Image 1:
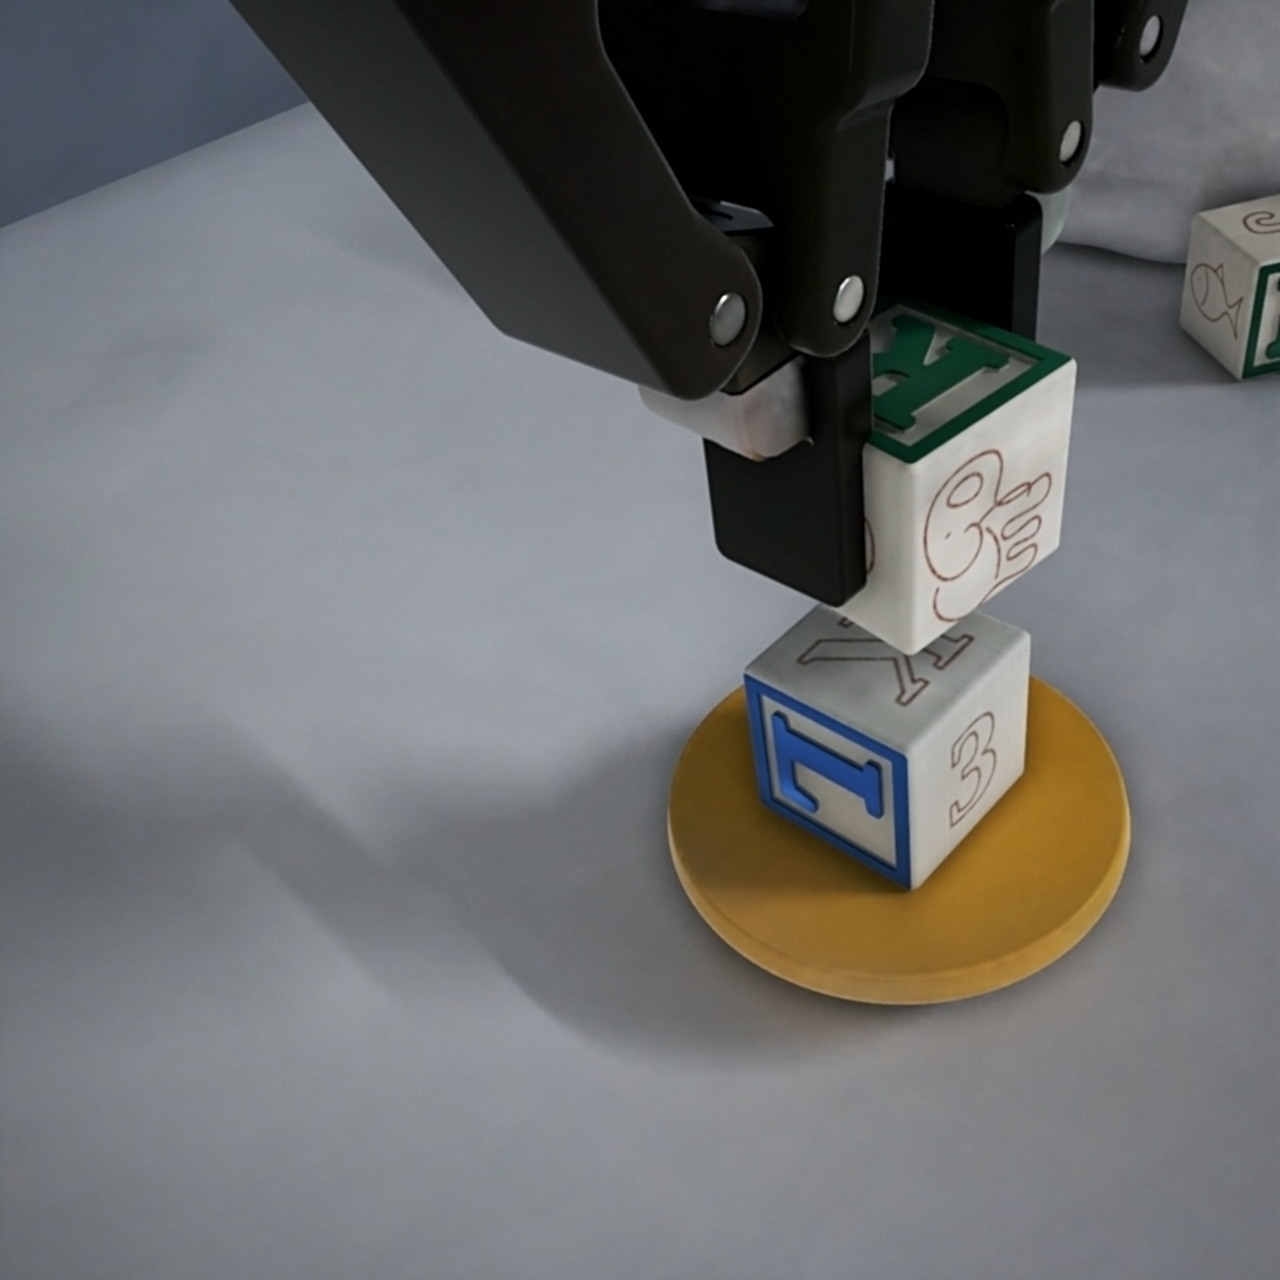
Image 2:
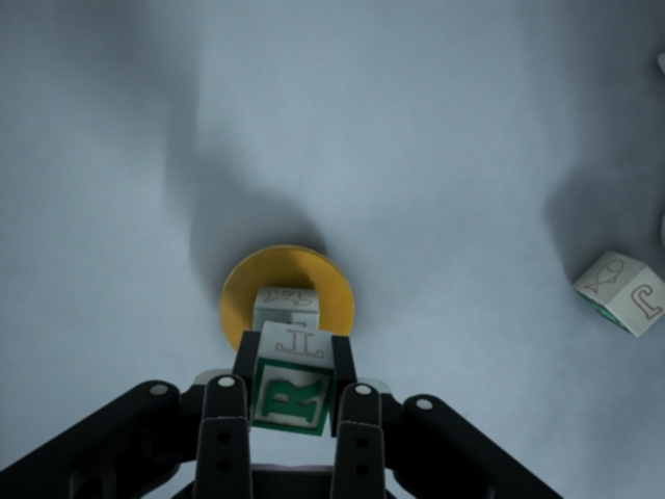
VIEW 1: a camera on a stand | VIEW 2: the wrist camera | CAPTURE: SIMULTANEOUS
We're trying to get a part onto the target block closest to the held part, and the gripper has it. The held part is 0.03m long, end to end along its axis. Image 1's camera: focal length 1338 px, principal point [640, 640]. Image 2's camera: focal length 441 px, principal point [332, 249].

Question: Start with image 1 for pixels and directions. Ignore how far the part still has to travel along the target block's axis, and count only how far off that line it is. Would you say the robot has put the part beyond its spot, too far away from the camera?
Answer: Yes
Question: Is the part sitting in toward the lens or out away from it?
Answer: out
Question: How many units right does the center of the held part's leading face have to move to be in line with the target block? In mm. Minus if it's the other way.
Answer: -3.0
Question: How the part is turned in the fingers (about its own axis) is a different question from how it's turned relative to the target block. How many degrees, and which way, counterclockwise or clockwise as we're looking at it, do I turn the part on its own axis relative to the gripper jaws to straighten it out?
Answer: 6.9 degrees counterclockwise
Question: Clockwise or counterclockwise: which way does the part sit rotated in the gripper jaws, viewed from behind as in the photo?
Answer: Clockwise
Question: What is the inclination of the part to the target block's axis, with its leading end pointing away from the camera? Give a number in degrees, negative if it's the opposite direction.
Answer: 1.1
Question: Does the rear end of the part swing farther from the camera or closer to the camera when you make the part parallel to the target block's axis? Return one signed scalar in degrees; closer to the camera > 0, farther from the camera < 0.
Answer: -1.1
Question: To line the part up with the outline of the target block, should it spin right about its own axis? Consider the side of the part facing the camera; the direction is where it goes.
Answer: Yes
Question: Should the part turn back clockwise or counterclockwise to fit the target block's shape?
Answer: counterclockwise
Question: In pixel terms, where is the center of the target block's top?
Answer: [885, 649]
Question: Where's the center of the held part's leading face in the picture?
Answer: [903, 556]
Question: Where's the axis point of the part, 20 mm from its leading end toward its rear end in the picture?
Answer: [903, 436]
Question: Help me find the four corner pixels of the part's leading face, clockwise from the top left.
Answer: [750, 562], [897, 466], [1062, 549], [910, 662]
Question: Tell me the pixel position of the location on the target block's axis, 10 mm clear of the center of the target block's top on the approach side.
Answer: [882, 596]
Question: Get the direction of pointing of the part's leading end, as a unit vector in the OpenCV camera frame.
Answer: [0.13, 0.73, 0.67]
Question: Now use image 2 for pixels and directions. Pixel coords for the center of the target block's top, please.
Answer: [284, 340]
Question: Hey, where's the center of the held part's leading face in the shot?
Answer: [293, 356]
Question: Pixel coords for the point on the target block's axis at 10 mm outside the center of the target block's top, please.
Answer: [283, 350]
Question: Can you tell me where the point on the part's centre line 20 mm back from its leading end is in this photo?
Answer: [292, 382]
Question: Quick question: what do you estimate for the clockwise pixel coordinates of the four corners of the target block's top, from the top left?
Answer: [253, 307], [320, 311], [314, 371], [250, 367]
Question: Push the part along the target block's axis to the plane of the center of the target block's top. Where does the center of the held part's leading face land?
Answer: [294, 341]
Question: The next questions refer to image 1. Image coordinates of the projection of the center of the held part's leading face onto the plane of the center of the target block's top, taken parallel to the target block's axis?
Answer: [905, 633]
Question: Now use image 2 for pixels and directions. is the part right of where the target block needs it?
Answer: yes
